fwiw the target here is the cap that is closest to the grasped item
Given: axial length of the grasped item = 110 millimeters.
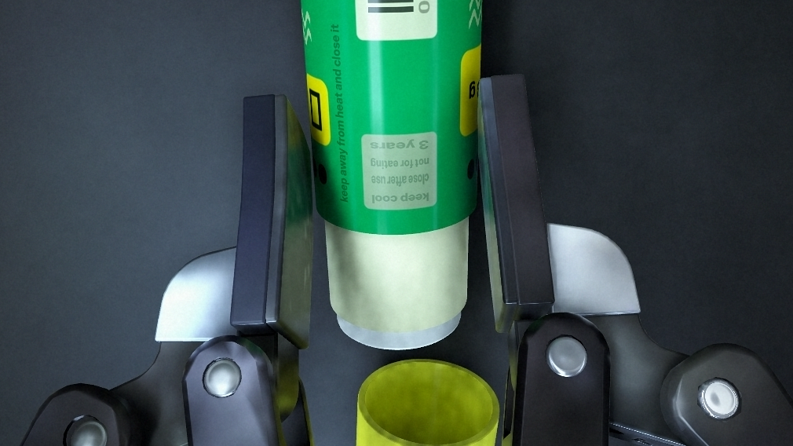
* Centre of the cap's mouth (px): (428, 399)
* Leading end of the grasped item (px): (399, 316)
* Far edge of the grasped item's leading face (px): (402, 285)
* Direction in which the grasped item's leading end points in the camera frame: [0.02, 0.91, 0.41]
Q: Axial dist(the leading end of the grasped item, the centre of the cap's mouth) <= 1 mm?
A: No
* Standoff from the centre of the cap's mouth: 2.2 cm
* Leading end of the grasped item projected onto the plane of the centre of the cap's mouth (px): (392, 404)
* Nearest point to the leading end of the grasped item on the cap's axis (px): (436, 312)
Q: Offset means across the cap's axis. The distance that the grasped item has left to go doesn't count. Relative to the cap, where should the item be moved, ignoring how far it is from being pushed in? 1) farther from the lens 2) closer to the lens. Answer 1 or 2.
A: 1
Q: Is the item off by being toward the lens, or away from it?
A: Toward the lens, 3 mm.
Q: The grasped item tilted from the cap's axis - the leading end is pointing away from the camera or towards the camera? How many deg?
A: 0°
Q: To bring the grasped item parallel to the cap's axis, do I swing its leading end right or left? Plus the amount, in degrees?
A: 5° left
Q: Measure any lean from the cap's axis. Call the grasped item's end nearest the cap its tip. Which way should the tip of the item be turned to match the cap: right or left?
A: Left
